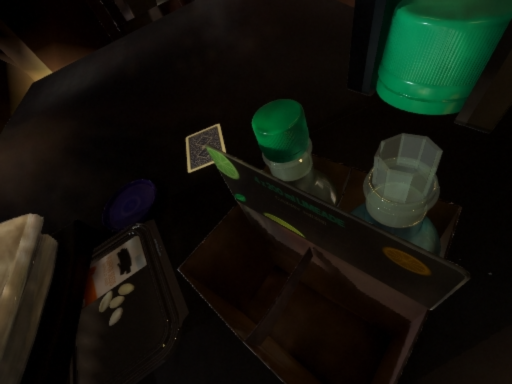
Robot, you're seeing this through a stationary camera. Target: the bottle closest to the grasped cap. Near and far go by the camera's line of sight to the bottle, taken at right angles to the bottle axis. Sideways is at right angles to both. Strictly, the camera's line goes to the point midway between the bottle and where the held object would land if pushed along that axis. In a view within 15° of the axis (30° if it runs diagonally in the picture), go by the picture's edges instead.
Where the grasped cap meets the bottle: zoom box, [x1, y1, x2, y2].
[262, 10, 512, 260]
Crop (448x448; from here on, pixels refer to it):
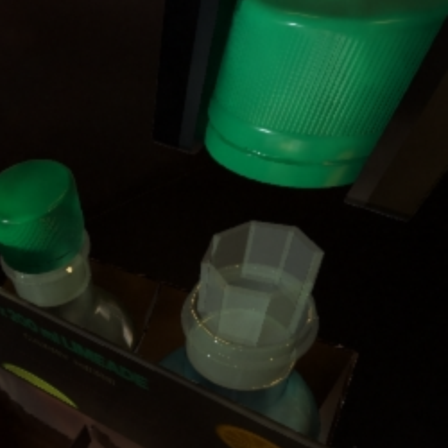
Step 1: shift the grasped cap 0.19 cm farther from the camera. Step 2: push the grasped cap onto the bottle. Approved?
No. That move goes the wrong way. Tilt the grasped cap's top 7° left and 8° closer to the camera, pivoting on its leading end. Shift the grasped cap 0.19 cm closer to the camera. Then guide it straight on.
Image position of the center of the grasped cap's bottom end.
(292,142)
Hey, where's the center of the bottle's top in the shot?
(260,257)
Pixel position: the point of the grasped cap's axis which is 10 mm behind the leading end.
(320,71)
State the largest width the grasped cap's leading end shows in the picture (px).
187
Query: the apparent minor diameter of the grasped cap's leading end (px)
83
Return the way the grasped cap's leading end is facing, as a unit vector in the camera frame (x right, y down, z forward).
[0.14, 0.64, 0.76]
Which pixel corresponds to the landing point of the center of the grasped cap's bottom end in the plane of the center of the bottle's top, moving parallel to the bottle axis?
(265,250)
